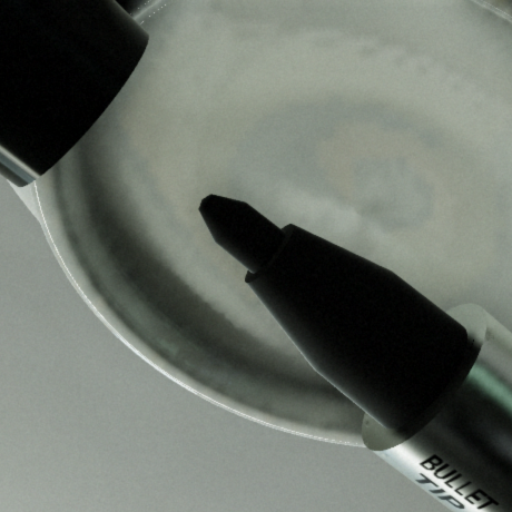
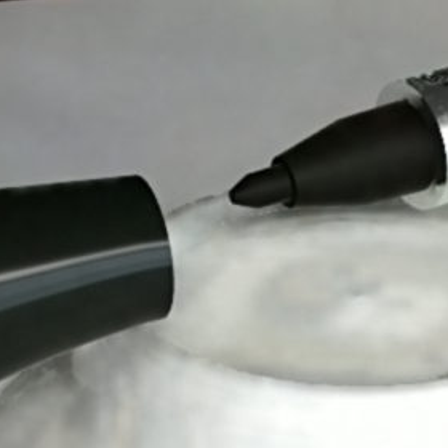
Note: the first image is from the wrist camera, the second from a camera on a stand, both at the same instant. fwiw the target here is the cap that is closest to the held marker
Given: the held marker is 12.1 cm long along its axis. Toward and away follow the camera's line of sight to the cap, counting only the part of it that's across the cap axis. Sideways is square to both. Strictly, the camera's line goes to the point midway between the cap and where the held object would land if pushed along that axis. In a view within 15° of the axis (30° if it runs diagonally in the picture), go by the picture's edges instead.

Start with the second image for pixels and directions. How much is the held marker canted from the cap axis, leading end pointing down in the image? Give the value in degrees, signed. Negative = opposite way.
6

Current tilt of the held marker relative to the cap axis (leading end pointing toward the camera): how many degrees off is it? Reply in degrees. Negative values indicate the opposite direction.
3

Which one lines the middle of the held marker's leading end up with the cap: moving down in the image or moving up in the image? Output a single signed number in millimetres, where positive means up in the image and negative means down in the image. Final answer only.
-3.7

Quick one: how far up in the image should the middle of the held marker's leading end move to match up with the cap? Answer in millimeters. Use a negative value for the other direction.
-3.7

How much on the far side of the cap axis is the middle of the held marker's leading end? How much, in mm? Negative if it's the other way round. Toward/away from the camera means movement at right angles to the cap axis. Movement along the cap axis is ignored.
1.6
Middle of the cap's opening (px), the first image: (81, 108)
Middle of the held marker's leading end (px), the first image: (201, 199)
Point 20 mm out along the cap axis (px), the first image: (272, 265)
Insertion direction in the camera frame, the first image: [-0.66, -0.57, -0.49]
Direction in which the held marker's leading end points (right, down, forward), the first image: [-0.71, -0.58, -0.39]
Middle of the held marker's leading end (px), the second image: (229, 198)
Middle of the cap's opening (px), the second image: (147, 247)
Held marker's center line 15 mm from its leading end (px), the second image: (345, 164)
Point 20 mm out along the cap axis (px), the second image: (319, 217)
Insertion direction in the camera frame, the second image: [-0.87, 0.19, -0.45]
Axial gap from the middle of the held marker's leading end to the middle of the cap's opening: 10.6 mm
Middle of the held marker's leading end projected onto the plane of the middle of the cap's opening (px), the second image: (137, 213)
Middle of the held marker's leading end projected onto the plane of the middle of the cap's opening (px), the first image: (93, 109)

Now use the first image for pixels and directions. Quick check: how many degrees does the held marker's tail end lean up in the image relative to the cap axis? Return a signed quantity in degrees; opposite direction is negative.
1

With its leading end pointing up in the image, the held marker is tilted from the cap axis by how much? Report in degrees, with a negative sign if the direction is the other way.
-1
